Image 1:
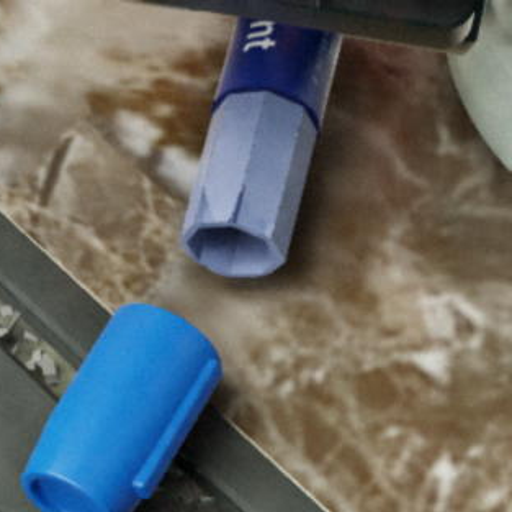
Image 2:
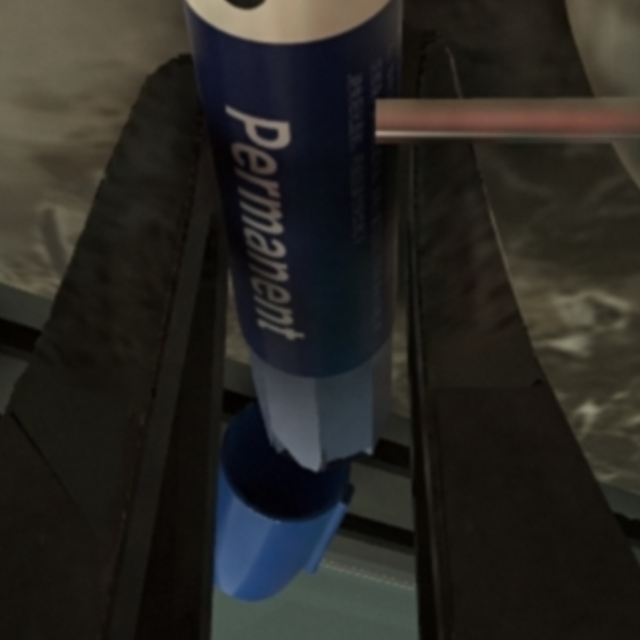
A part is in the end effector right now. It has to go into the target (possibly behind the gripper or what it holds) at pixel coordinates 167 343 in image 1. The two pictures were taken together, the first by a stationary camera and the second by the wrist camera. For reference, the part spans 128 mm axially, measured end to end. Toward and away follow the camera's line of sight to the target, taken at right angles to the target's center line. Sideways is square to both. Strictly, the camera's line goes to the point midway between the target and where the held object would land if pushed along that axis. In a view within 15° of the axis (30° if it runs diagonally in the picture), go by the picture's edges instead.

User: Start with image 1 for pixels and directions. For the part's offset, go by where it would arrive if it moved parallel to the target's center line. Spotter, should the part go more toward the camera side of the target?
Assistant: No
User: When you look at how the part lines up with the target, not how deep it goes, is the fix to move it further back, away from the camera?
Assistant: Yes
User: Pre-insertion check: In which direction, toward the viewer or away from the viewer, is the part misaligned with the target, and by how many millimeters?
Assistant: Toward the viewer, 3 mm
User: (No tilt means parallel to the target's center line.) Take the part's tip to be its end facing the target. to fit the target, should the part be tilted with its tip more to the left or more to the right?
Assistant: left
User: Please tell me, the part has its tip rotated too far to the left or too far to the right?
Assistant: Too far to the right.
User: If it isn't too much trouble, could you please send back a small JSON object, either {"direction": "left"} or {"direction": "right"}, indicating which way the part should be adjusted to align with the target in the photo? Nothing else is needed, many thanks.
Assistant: {"direction": "left"}
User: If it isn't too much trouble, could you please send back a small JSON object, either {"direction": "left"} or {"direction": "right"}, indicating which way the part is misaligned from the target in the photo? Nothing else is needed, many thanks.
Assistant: {"direction": "right"}
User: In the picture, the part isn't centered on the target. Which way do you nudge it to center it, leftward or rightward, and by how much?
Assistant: Leftward, 1 mm
